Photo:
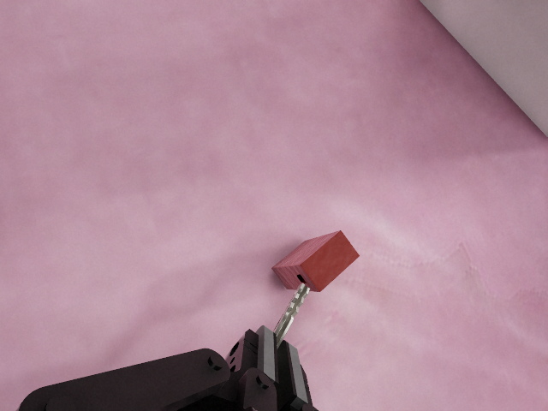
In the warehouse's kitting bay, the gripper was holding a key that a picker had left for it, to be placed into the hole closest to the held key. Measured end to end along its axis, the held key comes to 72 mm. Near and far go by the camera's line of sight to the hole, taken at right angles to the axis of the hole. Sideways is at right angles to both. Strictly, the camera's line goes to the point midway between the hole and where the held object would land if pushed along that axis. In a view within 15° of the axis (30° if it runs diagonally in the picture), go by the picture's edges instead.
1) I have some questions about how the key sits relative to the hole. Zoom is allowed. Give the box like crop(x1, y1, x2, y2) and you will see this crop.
crop(240, 260, 350, 370)
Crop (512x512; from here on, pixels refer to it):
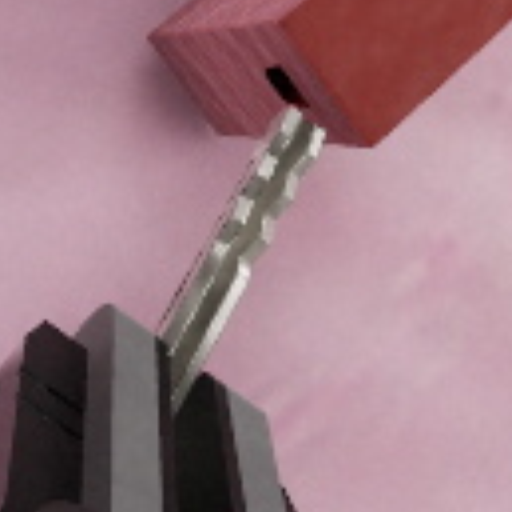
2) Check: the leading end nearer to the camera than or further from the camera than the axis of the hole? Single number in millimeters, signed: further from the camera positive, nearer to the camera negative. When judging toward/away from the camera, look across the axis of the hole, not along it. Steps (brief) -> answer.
Leading end at (301, 116), hole at (284, 86)
Gap along the axis ≈ 2.8 mm
Pushed straight in, it lands at (320, 99)
Its miss has a component of 19.3 px nearer to the camera
Scale that way ≈ 2.63 px/mm
Offset = 19.3 / 2.63 = 7.3 mm
Answer: -7.3
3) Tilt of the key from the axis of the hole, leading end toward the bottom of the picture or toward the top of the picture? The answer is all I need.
Up
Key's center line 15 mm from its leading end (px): (232, 241)
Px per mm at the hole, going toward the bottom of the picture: 9.2
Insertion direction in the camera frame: [0.75, -0.56, 0.35]
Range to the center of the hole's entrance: 18.0 cm
